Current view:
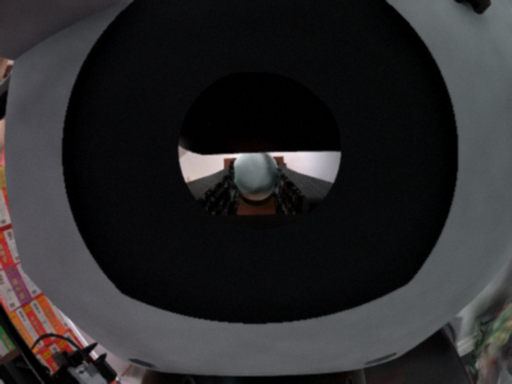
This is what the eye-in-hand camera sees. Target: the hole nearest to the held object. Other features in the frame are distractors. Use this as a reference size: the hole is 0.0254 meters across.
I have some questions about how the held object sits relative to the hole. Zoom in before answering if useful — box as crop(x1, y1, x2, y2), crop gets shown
crop(200, 140, 300, 240)
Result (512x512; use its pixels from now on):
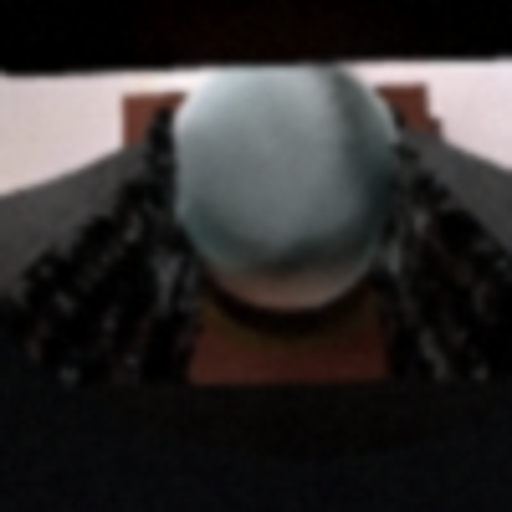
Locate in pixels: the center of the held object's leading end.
(287, 211)
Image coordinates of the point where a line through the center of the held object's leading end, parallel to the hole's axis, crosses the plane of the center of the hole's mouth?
(286, 220)
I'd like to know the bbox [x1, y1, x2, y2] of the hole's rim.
[188, 136, 390, 337]
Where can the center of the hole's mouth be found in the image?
(289, 235)
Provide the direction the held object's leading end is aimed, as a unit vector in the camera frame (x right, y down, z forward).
[0.02, 0.17, 0.99]
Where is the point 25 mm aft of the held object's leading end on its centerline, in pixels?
(282, 158)
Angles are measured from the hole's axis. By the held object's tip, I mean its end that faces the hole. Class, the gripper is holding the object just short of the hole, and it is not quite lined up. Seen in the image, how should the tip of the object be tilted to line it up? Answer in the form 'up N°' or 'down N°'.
up 3°
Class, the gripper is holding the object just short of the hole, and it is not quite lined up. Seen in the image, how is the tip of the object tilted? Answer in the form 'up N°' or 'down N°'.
down 3°
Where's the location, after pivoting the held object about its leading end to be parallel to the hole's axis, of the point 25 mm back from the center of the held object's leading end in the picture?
(287, 170)
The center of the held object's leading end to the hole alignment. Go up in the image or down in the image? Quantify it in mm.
Down, 2.0 mm
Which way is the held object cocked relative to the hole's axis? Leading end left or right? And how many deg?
Right, 1°
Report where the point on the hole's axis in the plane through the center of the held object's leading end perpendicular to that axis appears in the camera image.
(289, 227)
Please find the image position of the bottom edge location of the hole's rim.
(289, 338)
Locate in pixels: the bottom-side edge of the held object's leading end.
(287, 309)
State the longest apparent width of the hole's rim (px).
204 px
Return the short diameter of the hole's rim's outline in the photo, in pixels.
200 px
